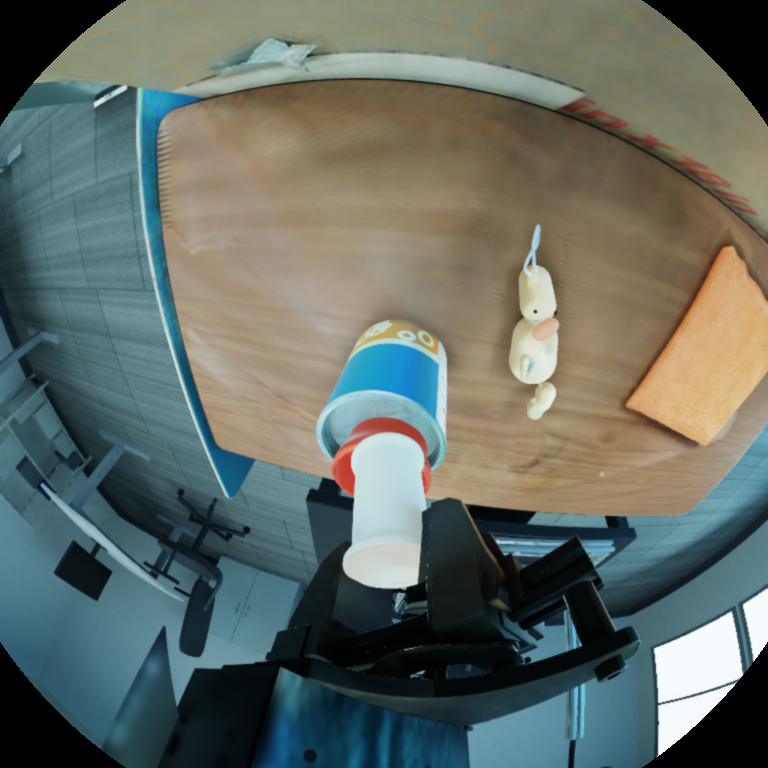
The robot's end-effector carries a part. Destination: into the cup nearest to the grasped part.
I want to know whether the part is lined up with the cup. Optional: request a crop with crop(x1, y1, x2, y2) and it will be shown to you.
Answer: crop(240, 270, 610, 640)
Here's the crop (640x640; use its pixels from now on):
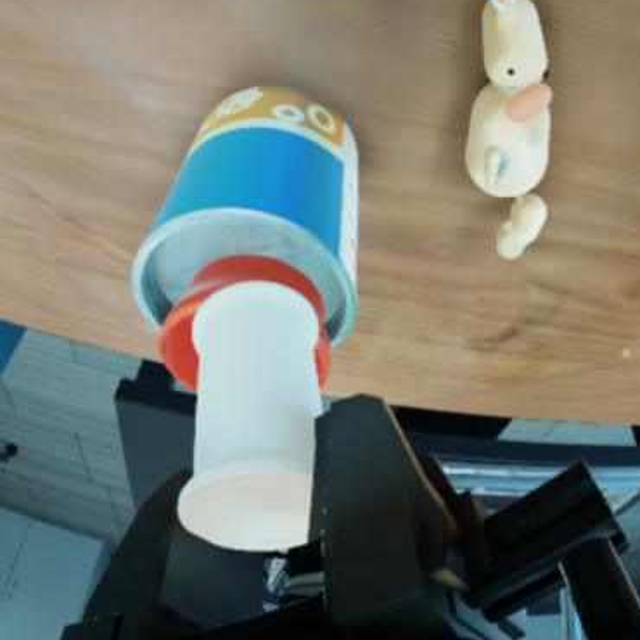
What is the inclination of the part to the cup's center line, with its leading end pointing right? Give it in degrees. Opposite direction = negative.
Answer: -10
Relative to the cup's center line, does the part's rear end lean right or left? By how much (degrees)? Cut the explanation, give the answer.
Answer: 10° right
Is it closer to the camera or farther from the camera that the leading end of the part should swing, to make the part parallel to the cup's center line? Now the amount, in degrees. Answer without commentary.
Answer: 9° closer
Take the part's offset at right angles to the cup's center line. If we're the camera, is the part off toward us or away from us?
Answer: toward us
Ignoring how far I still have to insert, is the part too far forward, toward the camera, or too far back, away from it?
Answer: It's too far forward.
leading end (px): [255, 329]
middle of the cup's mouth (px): [242, 363]
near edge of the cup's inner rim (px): [253, 311]
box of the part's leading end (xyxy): [192, 279, 317, 372]
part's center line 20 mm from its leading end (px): [258, 393]
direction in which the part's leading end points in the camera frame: [-0.02, -0.47, 0.88]
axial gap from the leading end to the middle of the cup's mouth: 5.2 mm
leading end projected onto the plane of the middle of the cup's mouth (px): [258, 313]
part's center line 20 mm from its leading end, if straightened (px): [240, 400]
